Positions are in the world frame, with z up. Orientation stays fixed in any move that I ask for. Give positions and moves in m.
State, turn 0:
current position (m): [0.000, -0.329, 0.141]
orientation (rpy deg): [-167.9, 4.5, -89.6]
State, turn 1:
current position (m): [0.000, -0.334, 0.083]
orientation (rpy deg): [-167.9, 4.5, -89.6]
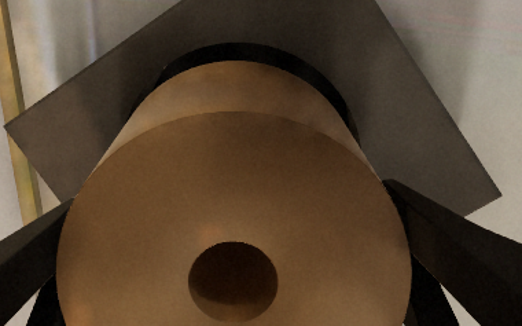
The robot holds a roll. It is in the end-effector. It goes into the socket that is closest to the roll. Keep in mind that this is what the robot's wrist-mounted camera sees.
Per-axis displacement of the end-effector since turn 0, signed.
[0.000, -0.005, -0.058]
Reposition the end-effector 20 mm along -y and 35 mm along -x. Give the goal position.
[-0.035, -0.354, 0.083]
